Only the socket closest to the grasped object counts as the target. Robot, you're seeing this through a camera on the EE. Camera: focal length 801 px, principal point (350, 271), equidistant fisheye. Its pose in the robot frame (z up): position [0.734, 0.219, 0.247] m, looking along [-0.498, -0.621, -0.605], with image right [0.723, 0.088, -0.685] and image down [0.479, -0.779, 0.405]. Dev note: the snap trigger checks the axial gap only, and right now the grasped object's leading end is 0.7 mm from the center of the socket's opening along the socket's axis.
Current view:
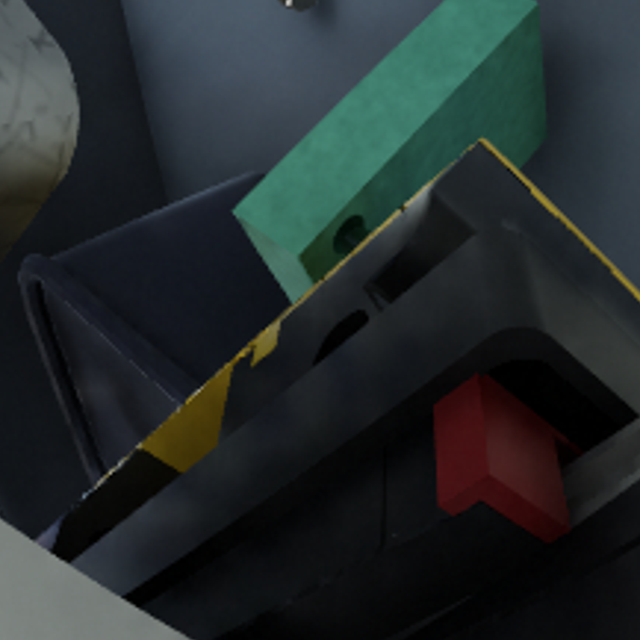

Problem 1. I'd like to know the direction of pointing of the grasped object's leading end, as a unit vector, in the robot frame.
[-0.99, -0.09, -0.13]

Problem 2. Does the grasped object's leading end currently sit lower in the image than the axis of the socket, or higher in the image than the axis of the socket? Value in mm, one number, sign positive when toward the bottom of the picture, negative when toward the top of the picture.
0.4

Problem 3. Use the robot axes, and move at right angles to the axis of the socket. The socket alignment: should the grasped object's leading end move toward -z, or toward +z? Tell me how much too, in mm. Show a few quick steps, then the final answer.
Move toward the bottom of the picture ≈ -0.4 mm, along [-0.02, -0.72, 0.69]
Move away from the viewer ≈ -1.8 mm, along [-0.02, -0.69, -0.72]
z: -0.4 × 0.69 + -1.8 × -0.72 = 1.0 mm
So: 1.0 mm +z

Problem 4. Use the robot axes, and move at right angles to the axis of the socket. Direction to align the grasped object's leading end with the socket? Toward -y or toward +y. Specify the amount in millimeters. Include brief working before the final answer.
Move toward the bottom of the picture ≈ -0.4 mm, along [-0.02, -0.72, 0.69]
Move away from the viewer ≈ -1.8 mm, along [-0.02, -0.69, -0.72]
y: -0.4 × -0.72 + -1.8 × -0.69 = 1.5 mm
So: 1.5 mm +y

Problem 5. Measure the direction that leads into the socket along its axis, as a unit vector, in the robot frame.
[-1.00, 0.03, 0.00]

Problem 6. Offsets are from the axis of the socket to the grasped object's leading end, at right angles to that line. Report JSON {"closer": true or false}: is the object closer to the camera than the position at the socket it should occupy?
{"closer": false}

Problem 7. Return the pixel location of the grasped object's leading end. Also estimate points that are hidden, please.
(355, 241)

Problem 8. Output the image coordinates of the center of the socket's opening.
(348, 234)

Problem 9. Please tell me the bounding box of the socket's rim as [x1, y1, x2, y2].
[332, 214, 364, 254]

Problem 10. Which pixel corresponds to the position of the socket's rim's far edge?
(358, 241)

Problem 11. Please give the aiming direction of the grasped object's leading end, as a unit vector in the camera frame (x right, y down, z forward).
[-0.63, -0.46, 0.63]

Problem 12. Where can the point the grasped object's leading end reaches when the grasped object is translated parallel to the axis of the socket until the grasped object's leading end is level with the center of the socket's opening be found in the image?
(352, 239)
